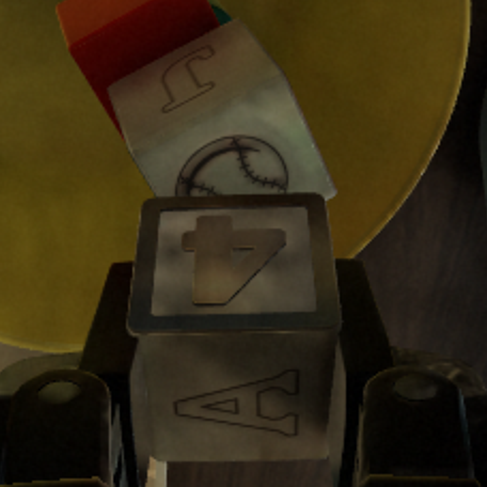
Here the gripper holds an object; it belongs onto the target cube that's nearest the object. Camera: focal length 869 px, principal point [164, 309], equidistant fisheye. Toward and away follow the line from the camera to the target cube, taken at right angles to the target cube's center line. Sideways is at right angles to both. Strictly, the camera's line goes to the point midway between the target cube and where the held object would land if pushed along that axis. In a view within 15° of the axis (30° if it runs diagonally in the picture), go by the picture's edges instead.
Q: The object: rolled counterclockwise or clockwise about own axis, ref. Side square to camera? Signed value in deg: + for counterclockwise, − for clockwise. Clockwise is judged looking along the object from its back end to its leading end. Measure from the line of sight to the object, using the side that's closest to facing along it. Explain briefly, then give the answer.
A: Across its leading end, its midline runs from [151, 267] to [322, 261]
Square to the camera, that would run from [151, 265] to [322, 263]
So it's rolled about 2° counterclockwise
=> 2
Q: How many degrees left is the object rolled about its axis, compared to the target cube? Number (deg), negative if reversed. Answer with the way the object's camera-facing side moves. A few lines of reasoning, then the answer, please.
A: Across its leading end, its midline runs from [151, 267] to [322, 261]
Matched to the target cube, that would run from [160, 289] to [318, 238]
So it's rolled about 21° right
=> -21
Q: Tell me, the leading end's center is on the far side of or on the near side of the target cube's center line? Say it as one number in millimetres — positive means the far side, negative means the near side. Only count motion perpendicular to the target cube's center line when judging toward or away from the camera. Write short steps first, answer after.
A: Leading end at [237, 264], target cube at [240, 175]
Gap along the axis ≈ 15.5 mm
Pushed straight on, it lands at [215, 217]
Its miss has a component of 26.9 px to the far side
Scale that way ≈ 4.55 px/mm
Offset = 26.9 / 4.55 = 5.9 mm
=> 5.9
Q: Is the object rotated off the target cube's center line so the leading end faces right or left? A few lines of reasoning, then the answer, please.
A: Leading end at [237, 264]
30 mm back along its center line: [237, 399]
If it were straight, that would be at [288, 382]
The difference has a component of 53.7 px left
At about 6.88 px/mm, that's 53.7 / 6.88 = 7.8 mm
Its back end leans asin(7.8 / 30) = 15° that way, so its leading end points right
=> Right
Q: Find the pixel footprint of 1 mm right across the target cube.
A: 5.5
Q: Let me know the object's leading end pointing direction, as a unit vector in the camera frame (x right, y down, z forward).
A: [0.06, -0.69, 0.72]
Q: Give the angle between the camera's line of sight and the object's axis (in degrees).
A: 41
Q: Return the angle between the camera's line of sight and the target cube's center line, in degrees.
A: 33
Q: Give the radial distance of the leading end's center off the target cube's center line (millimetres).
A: 9.4
